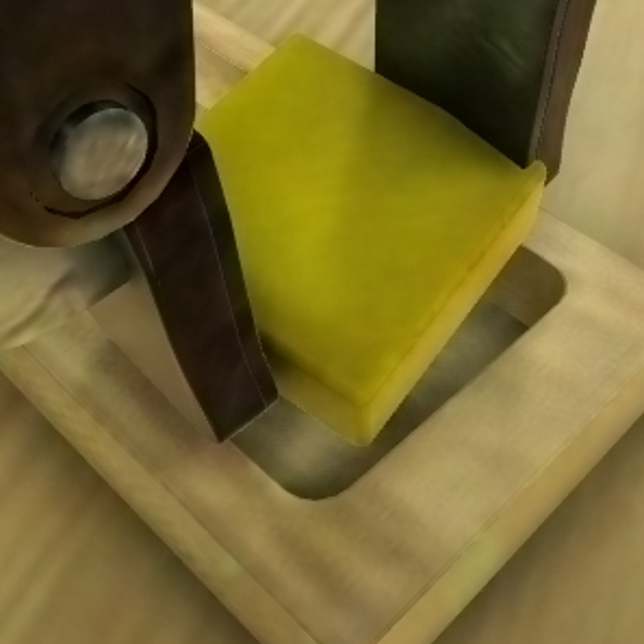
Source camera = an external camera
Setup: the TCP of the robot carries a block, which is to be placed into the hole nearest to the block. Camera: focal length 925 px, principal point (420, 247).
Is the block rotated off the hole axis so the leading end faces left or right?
Right
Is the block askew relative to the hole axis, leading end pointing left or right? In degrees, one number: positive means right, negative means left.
1.7
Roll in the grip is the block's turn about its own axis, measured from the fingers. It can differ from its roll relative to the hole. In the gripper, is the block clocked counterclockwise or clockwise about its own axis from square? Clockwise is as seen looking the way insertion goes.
Counterclockwise
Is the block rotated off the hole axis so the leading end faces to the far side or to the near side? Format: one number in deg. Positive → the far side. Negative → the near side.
12.1
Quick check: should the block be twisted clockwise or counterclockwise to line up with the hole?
clockwise
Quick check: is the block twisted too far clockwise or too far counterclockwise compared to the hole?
counterclockwise
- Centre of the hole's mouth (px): (326, 282)
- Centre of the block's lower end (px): (329, 253)
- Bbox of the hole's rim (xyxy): [60, 125, 580, 517]
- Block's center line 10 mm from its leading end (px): (325, 196)
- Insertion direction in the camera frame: [-0.05, 0.71, 0.70]
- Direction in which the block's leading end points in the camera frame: [-0.04, 0.55, 0.83]
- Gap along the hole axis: 4.7 mm
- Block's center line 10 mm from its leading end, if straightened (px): (327, 180)
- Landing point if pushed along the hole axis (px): (330, 283)
